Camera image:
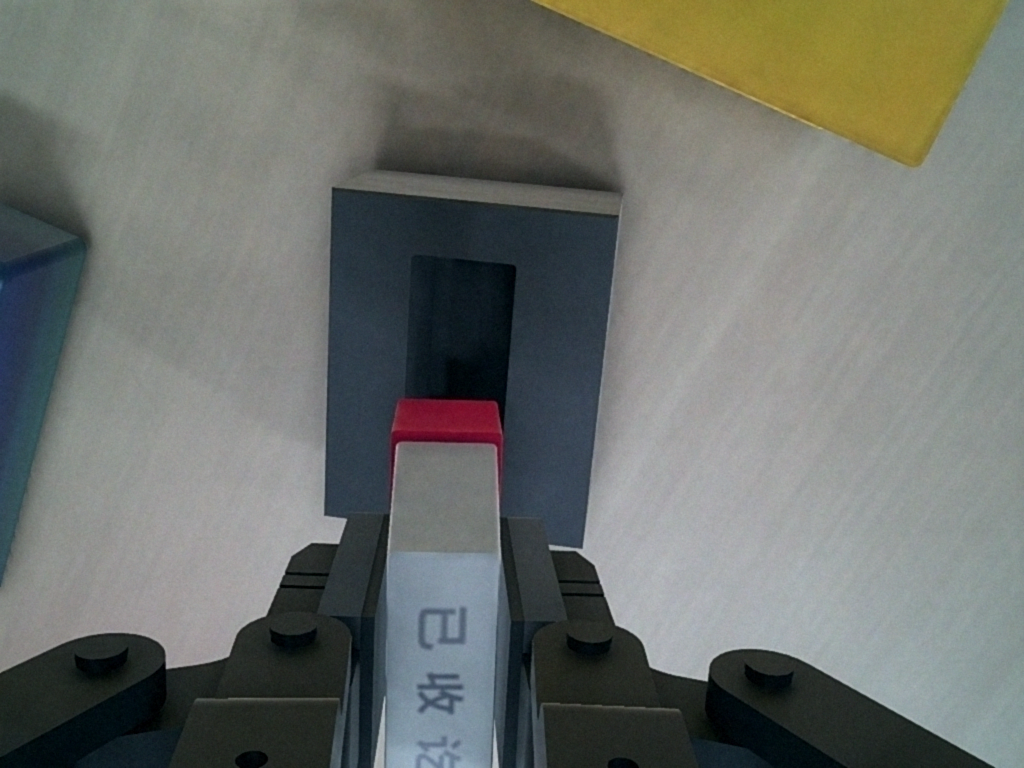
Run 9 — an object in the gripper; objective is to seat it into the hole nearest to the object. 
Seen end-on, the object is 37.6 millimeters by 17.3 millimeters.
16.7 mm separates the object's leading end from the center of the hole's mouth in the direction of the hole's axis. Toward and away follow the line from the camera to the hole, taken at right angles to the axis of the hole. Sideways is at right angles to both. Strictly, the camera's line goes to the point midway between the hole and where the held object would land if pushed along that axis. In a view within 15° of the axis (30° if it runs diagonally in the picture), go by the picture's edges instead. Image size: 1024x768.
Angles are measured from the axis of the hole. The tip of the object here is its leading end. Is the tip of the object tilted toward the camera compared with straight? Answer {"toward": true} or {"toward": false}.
{"toward": false}
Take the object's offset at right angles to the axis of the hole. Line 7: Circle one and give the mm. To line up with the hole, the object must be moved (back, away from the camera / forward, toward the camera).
Forward, toward the camera, 18.2 mm
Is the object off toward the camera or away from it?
away
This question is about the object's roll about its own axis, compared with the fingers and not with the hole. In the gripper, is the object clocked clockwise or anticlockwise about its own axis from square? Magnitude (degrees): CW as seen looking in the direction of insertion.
Anticlockwise, 1°
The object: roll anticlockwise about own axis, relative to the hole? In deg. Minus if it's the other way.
2
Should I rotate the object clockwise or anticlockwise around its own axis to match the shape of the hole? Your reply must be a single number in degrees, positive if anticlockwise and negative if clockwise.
-2
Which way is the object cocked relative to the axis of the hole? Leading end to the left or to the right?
Left
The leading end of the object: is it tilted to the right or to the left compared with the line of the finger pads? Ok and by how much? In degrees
0°
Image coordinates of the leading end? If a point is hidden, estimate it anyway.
(445,501)
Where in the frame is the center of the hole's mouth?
(457,363)
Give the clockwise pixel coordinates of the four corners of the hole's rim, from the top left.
(411,254), (516,264), (500,467), (401,455)
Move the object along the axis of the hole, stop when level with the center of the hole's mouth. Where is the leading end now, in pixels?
(461,466)
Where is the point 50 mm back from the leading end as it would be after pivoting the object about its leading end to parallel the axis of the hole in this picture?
(375,654)
